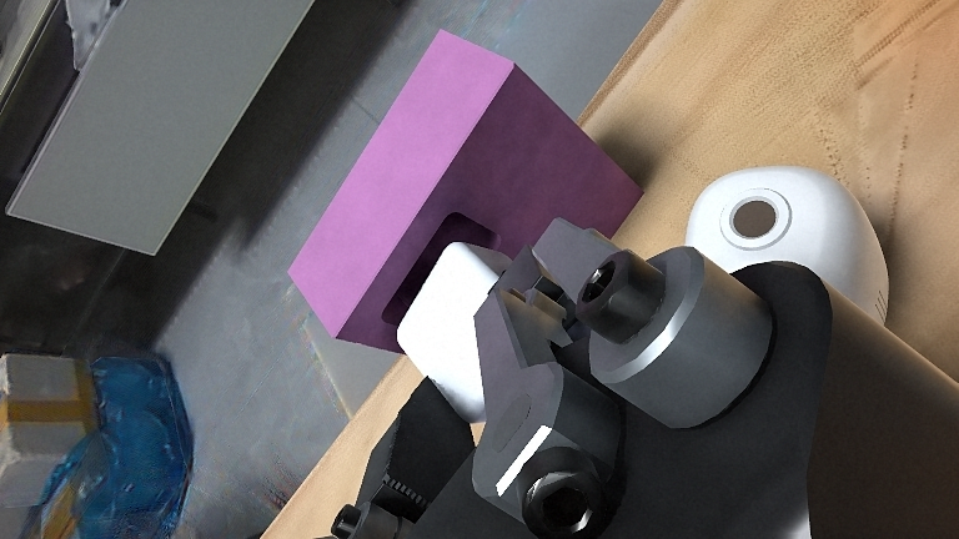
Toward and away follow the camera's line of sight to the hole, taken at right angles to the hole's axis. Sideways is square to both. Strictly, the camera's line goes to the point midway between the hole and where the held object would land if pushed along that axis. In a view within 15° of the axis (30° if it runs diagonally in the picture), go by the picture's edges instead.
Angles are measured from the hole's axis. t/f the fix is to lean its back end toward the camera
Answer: true
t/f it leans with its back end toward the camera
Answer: false
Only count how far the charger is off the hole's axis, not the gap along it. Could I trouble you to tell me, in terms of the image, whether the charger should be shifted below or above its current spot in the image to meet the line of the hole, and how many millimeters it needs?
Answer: Above, 2.3 mm
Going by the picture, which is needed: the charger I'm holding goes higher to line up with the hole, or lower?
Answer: higher
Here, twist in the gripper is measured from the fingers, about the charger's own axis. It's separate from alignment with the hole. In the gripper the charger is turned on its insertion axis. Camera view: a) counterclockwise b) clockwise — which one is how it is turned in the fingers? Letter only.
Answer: a
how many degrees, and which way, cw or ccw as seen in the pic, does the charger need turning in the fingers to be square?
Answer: 7° cw
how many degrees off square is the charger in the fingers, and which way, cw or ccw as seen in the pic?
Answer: 7° ccw
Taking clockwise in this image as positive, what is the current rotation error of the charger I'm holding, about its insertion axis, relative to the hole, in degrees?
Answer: -8°
